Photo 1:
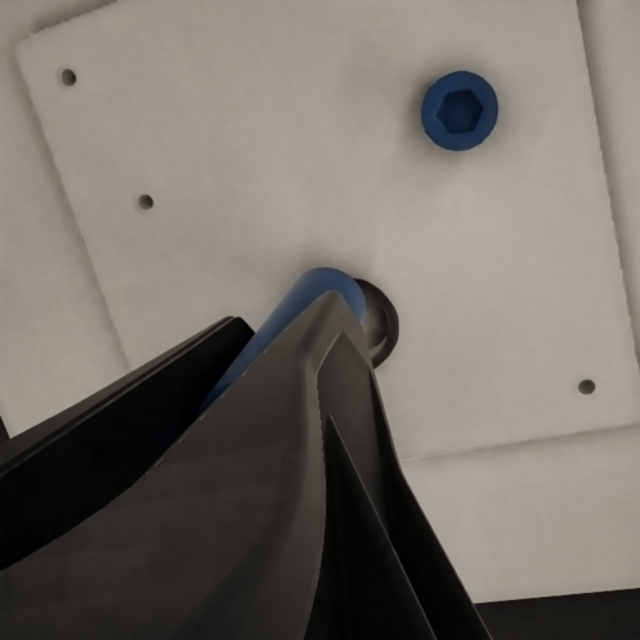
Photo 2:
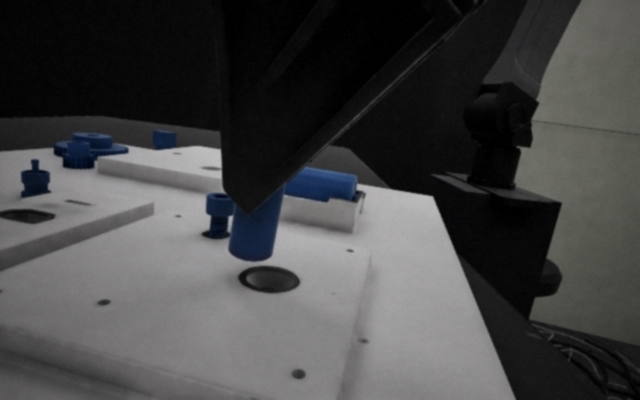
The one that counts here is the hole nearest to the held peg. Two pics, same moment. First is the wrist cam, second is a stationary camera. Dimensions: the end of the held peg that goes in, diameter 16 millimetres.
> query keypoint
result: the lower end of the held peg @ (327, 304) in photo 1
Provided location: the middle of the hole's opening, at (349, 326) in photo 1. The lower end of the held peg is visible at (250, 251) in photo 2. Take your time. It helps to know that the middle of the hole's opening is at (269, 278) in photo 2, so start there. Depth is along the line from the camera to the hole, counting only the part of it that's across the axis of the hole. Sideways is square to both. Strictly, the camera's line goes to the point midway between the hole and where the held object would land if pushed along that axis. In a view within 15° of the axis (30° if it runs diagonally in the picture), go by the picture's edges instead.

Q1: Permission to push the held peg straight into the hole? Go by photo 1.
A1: No. Tilt the held peg's rear end 6 degrees to the near side, pivoting on its leading end. Shift the held peg 6.4 mm right and 5.0 mm to the far side. Then slide it straight in.
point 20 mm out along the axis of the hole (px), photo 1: (333, 357)
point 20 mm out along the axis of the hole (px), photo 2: (275, 226)
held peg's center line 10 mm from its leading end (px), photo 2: (254, 226)
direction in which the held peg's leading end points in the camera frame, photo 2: [-0.20, 0.94, 0.29]
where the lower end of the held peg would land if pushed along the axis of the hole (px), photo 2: (248, 274)
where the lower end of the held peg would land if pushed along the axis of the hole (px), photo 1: (335, 293)

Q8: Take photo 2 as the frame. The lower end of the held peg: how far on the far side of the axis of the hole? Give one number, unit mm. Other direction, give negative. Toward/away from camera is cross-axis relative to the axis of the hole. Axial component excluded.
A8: 1.7

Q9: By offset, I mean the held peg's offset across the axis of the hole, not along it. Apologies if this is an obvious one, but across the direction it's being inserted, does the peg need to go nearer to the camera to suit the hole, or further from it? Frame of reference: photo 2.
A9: nearer
